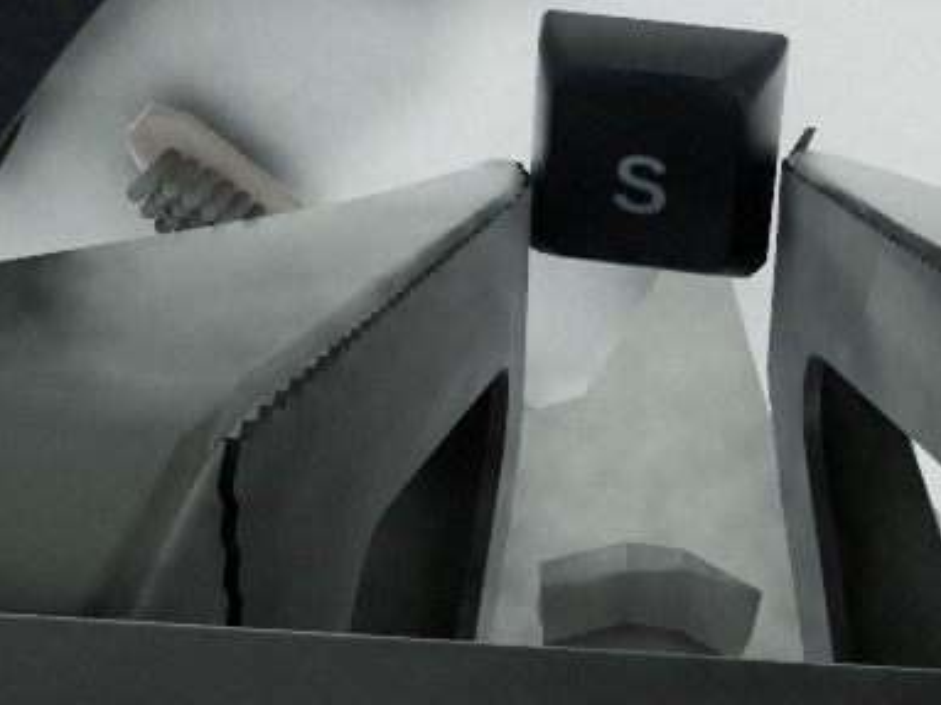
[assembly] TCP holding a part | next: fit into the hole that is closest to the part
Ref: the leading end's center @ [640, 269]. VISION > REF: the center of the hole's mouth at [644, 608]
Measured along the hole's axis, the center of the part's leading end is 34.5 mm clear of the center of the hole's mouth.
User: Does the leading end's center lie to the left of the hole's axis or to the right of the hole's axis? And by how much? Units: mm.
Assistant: 0.6 mm left
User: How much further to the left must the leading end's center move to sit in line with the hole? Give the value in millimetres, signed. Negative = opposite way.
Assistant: -0.6
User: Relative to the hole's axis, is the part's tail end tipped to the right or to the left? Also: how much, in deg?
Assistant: 3.8 degrees right
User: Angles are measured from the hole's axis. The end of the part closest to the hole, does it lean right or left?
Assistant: It leans left.
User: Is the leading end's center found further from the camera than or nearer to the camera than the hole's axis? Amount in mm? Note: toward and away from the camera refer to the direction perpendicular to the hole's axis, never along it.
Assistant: 2.0 mm further
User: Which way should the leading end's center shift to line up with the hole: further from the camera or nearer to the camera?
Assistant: nearer
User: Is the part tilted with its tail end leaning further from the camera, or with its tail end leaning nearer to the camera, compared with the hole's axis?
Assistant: further
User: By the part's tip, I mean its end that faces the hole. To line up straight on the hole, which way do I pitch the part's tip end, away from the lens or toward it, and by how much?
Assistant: Away from the lens, 14.7°
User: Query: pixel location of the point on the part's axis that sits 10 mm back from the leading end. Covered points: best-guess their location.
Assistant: [651, 139]
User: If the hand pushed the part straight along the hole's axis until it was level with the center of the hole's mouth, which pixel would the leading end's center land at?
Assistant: [638, 587]
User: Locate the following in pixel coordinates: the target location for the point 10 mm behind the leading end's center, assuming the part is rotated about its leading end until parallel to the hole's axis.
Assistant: [641, 155]
